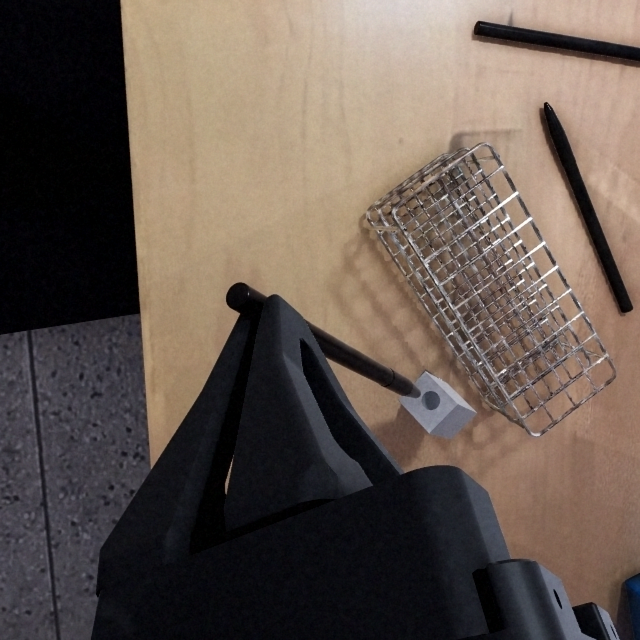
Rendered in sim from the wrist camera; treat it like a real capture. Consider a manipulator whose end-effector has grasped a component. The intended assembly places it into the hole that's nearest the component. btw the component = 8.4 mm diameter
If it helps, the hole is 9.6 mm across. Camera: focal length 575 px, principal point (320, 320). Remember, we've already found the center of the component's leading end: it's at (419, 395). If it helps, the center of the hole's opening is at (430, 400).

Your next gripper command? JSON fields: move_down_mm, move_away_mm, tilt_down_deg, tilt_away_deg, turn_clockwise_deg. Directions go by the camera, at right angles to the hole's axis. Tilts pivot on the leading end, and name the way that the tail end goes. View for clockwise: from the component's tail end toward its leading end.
{"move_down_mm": 0.3, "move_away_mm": 0.4, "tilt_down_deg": 2, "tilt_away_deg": -3, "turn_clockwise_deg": 0}

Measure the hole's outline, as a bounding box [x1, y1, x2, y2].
[421, 391, 440, 410]

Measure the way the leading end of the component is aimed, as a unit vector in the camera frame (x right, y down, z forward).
[0.48, 0.29, 0.83]

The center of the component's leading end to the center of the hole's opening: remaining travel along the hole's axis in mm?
20.6 mm

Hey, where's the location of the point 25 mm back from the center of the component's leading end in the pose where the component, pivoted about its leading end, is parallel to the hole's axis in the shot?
(401, 387)

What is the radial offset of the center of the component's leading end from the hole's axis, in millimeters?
0.5 mm
